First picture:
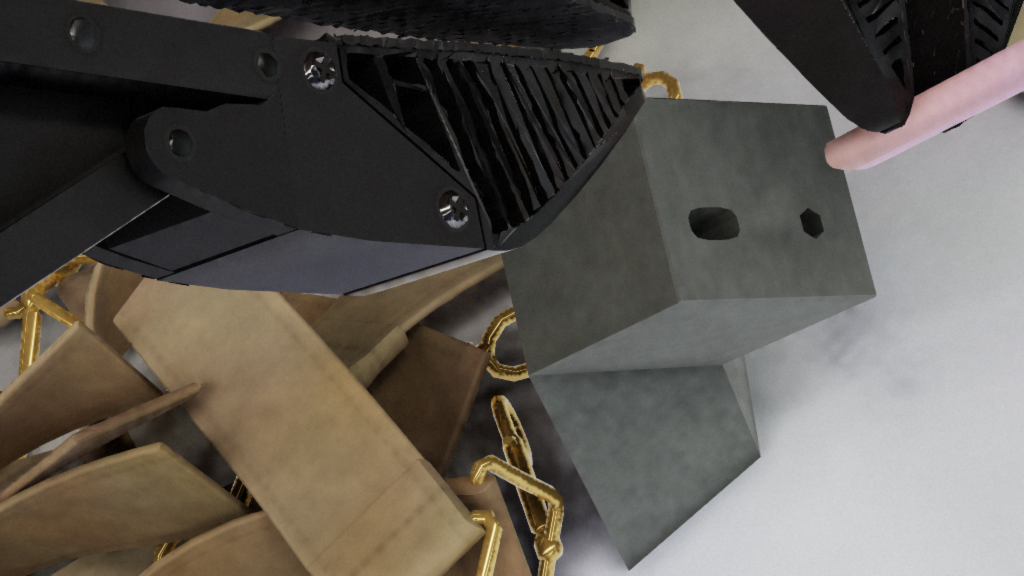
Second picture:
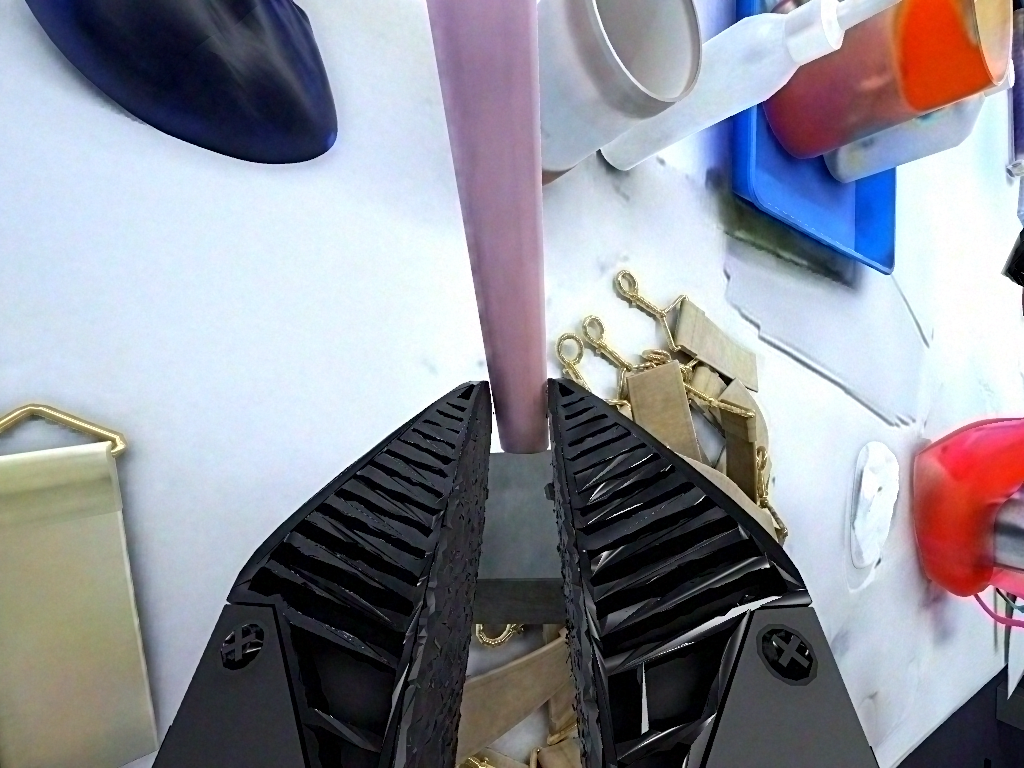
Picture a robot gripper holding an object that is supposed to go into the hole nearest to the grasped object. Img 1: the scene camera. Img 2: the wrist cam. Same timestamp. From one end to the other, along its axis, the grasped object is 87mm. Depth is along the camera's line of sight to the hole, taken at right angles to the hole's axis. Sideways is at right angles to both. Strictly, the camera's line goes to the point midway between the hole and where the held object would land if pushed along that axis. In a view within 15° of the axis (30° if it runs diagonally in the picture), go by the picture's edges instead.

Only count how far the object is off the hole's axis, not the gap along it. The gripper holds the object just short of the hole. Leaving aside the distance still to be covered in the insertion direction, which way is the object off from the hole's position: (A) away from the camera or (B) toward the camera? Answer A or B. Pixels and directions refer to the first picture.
A

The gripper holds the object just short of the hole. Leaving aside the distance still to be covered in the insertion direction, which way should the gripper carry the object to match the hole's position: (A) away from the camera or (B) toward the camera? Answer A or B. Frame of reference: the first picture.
B

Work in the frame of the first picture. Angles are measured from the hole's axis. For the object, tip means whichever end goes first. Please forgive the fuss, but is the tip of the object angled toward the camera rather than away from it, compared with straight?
No

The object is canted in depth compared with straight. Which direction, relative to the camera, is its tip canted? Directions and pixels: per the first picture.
Away from the camera
